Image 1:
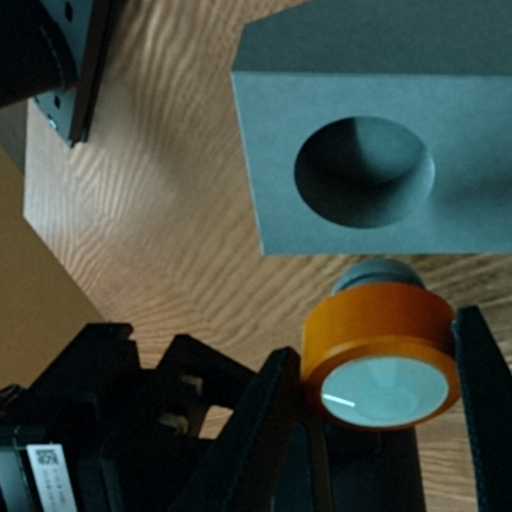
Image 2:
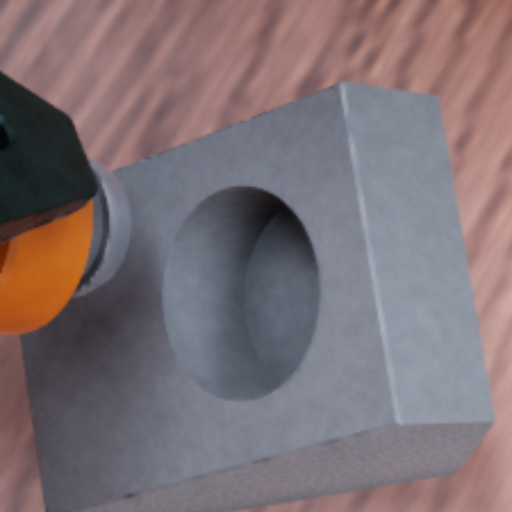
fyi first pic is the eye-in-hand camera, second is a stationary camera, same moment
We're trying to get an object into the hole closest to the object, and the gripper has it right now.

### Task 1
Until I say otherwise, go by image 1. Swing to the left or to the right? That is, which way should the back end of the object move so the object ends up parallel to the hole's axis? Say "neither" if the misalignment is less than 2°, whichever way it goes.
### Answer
neither

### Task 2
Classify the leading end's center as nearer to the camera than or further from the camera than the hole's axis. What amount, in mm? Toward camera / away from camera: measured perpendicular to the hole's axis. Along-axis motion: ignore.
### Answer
further, 10.2 mm

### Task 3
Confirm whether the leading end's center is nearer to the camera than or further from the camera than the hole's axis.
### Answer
further

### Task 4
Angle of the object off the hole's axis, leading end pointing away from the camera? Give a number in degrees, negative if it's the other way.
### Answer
0

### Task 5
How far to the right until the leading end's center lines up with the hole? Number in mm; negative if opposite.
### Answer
-2.4

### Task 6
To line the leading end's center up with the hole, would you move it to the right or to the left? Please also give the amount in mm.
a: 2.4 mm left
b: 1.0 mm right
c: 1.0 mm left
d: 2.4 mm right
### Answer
a
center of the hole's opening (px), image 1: (364, 177)
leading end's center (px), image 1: (379, 285)
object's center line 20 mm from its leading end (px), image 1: (383, 360)
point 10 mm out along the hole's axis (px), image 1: (365, 203)
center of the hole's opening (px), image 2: (239, 293)
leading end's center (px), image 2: (89, 226)
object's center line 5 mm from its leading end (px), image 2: (63, 224)
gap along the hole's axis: 26.1 mm
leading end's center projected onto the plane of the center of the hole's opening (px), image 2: (216, 234)
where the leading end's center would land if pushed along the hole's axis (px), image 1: (375, 209)

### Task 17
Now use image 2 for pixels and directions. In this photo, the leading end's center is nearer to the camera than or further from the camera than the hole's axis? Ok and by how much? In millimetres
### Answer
further, 5.4 mm

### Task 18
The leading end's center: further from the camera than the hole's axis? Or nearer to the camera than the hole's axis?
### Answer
further
